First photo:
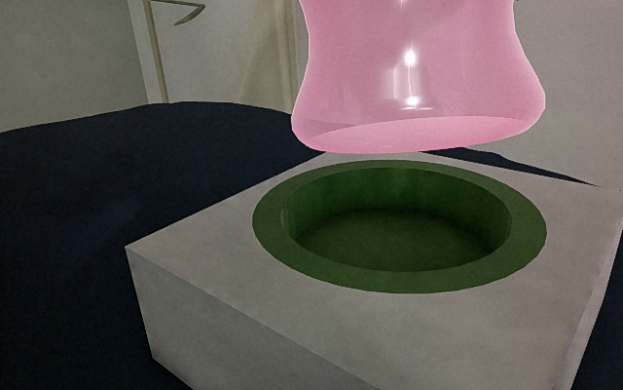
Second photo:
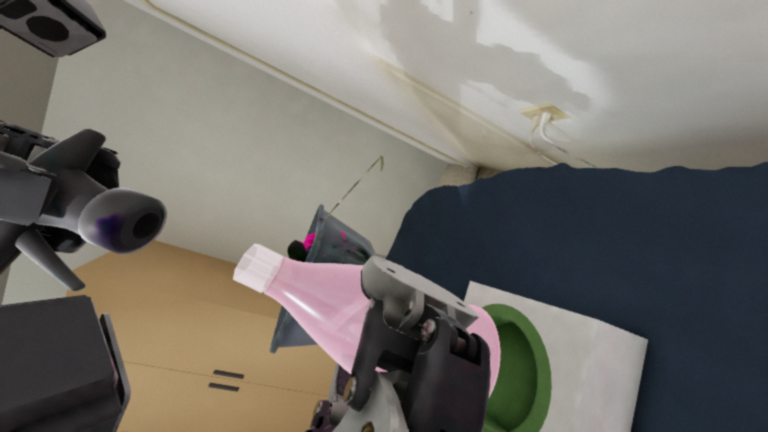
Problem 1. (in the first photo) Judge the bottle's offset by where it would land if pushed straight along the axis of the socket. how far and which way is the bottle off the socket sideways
5.0 mm right
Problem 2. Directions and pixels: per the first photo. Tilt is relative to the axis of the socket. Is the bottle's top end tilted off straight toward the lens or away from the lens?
Away from the lens, 9 degrees.
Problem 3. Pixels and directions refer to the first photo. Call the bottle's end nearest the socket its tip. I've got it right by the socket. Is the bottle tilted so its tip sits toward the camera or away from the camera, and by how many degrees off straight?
Tip toward the camera, 9°
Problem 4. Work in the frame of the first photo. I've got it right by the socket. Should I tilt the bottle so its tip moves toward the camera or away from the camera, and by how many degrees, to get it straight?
Tip away from the camera, 9°
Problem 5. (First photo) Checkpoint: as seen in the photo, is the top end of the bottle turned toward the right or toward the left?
left
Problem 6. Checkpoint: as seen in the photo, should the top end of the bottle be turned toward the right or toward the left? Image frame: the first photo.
right
